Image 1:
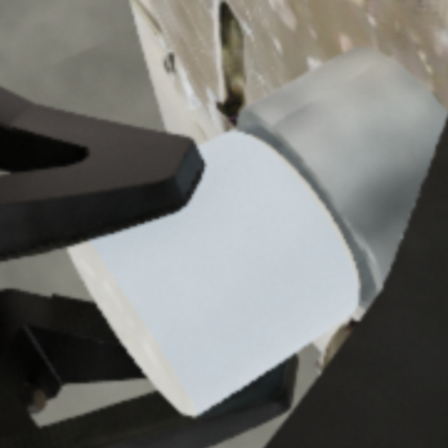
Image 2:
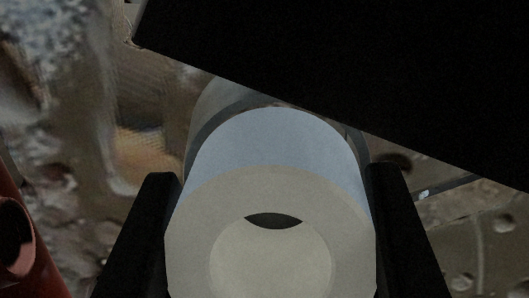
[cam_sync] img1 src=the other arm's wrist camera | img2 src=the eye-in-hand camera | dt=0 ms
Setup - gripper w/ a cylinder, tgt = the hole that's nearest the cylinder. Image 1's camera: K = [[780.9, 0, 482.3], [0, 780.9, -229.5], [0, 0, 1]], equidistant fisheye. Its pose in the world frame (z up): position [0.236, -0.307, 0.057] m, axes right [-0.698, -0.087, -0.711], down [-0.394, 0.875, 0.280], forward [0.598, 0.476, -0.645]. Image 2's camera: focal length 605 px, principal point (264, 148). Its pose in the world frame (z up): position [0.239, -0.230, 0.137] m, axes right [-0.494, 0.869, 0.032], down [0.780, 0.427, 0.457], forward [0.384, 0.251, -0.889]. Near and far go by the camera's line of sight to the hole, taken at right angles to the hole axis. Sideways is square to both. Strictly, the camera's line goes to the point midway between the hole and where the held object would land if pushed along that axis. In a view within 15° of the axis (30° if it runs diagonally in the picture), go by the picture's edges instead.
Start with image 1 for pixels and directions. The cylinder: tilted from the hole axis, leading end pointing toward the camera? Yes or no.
no
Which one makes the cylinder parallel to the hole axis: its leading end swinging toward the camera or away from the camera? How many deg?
8 degrees toward
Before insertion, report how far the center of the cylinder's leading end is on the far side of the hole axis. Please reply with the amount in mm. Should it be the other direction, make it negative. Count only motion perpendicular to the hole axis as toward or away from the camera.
0
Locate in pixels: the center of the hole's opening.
(306, 215)
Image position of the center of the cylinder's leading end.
(291, 221)
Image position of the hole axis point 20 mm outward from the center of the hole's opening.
(200, 277)
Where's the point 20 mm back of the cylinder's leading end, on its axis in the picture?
(186, 282)
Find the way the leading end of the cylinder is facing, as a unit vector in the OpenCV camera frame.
[0.65, -0.19, 0.73]
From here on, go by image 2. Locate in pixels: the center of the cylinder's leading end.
(275, 185)
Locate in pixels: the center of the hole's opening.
(277, 179)
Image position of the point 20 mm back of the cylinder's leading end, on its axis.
(272, 232)
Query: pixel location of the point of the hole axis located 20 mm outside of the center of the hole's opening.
(283, 235)
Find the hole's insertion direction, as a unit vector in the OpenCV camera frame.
[-0.03, -0.46, 0.89]
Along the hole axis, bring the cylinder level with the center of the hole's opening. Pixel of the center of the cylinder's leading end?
(275, 178)
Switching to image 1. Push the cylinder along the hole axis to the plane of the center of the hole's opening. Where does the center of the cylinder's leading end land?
(305, 212)
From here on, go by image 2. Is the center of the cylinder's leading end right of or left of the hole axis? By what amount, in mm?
1 mm left
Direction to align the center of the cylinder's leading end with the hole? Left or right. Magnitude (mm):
1 mm right
